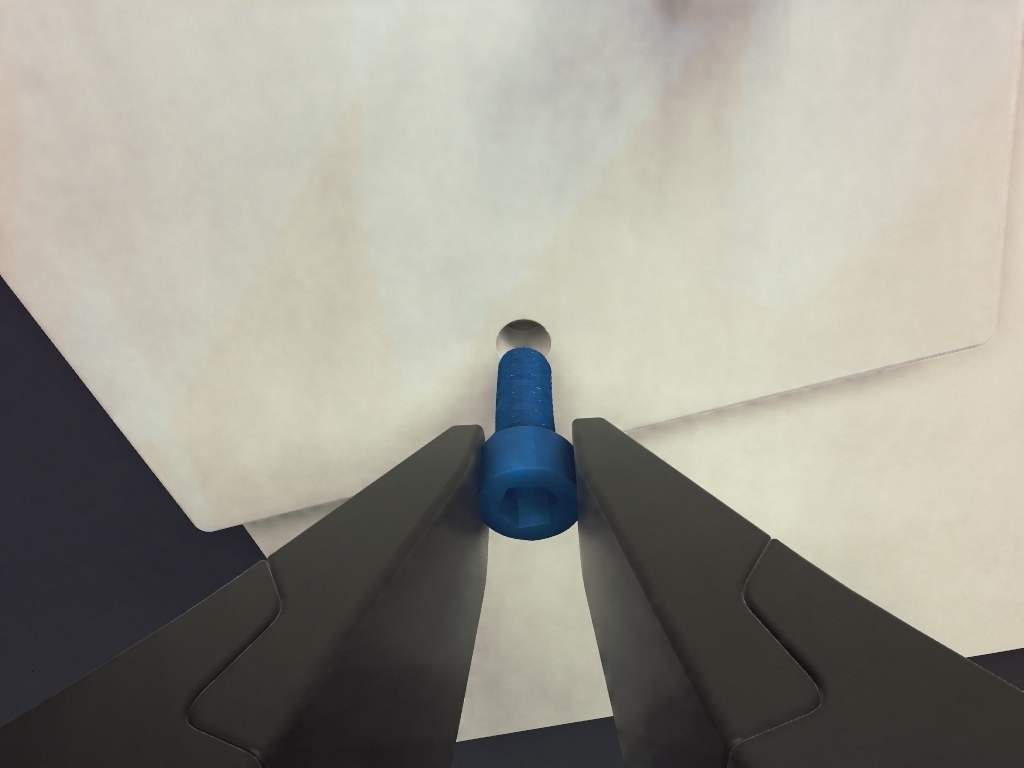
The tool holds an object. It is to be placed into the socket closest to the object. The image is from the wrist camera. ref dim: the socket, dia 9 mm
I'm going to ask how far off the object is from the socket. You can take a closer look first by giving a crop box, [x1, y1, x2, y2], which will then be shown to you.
[380, 240, 680, 540]
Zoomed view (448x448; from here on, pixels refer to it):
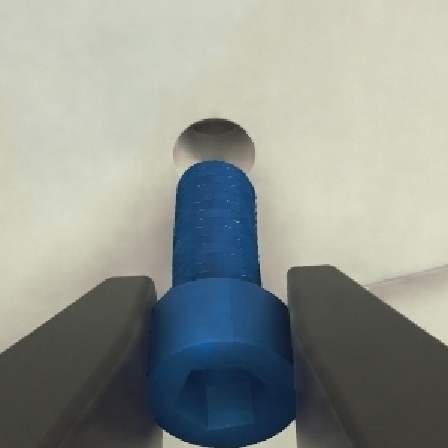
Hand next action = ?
Tilt the object's back end 5° to the near side, pivoting on its leading end. Move the object 1.6 mm to the far side. Then push it straight in.
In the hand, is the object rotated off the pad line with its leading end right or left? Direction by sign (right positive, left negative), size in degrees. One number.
-2
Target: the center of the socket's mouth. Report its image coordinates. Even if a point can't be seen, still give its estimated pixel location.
[214, 156]
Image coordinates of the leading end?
[215, 191]
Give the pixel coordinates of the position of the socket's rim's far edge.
[214, 191]
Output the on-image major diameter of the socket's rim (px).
80 px
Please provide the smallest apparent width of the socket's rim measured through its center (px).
71 px
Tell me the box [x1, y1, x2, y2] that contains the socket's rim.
[174, 119, 254, 191]
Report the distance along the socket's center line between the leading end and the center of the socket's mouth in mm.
10.5 mm
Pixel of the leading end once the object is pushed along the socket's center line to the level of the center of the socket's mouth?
[214, 143]
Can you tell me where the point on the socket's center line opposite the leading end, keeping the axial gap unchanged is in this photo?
[215, 204]
